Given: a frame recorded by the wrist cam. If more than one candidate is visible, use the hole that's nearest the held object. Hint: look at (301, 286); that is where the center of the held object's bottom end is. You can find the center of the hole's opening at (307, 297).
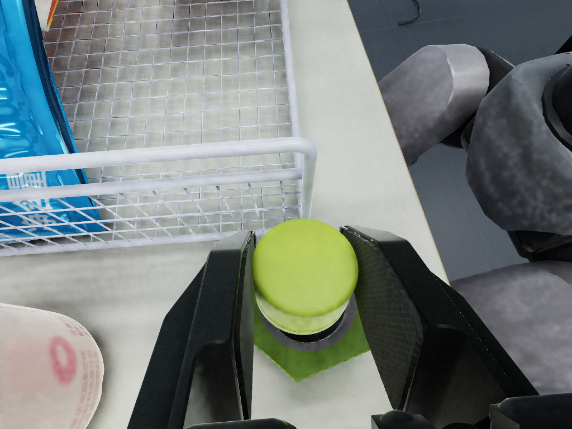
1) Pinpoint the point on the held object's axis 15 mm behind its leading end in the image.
(304, 266)
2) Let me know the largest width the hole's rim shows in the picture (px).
87 px
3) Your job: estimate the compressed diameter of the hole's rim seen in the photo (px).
84 px
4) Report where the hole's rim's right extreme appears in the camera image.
(349, 297)
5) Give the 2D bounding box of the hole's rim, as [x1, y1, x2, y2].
[265, 256, 349, 342]
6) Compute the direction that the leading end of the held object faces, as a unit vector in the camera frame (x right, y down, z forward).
[-0.02, 0.56, 0.83]
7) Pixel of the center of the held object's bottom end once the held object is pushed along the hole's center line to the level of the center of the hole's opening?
(300, 295)
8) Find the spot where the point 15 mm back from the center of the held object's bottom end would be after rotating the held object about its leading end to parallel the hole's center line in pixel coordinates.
(302, 278)
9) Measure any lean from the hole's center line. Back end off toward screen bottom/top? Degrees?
Toward screen top, 12°
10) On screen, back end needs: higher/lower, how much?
Lower, 12°
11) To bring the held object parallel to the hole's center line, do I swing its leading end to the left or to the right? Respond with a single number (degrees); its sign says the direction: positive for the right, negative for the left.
3
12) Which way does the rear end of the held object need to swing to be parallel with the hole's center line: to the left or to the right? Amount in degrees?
left, 3 degrees
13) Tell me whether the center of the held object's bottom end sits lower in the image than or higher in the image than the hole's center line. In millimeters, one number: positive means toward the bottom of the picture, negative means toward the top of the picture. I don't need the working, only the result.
-0.7
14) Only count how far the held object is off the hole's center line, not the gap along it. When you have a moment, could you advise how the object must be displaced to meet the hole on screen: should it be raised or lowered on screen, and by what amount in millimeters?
Lowered, 0.7 mm
